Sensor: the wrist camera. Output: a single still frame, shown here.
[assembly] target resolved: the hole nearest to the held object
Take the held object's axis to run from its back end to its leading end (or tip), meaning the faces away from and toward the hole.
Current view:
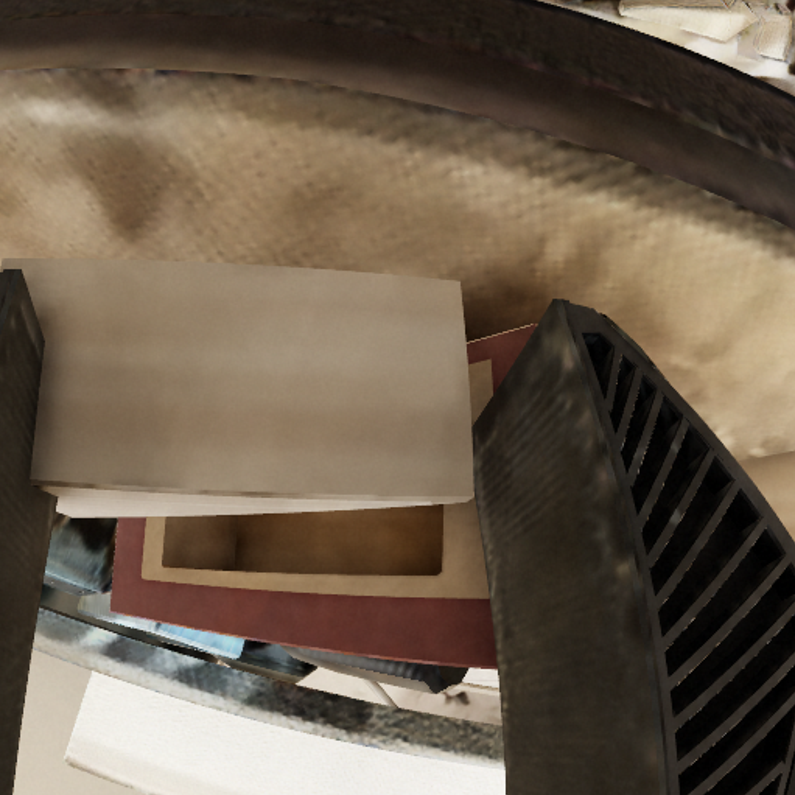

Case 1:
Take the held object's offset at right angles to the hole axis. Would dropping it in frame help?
Yes
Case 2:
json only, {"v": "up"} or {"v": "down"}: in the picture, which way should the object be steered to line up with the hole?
{"v": "down"}
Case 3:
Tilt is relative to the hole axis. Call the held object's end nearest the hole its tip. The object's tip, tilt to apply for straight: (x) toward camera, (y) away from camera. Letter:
x
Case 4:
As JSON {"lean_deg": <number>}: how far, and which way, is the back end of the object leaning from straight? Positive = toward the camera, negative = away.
{"lean_deg": 9}
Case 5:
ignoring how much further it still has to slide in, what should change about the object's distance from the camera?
make it farther
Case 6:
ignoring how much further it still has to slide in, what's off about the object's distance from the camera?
it's too close
